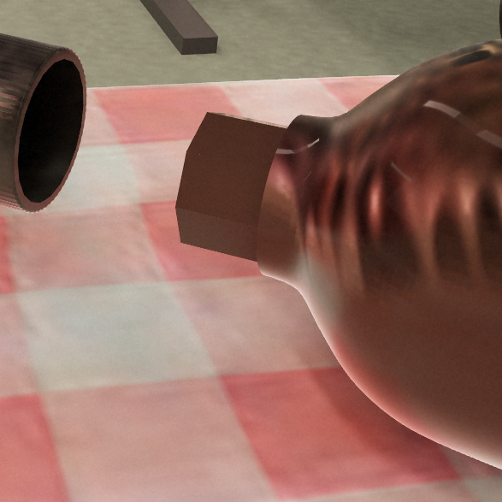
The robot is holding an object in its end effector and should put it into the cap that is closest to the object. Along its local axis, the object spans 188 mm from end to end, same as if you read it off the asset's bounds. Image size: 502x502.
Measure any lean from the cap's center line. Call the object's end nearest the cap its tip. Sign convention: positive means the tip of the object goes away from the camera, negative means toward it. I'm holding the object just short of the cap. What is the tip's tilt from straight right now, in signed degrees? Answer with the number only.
2
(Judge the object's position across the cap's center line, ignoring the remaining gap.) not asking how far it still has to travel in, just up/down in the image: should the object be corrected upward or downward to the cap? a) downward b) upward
b
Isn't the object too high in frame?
No
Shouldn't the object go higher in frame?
Yes
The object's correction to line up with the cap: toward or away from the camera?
Toward
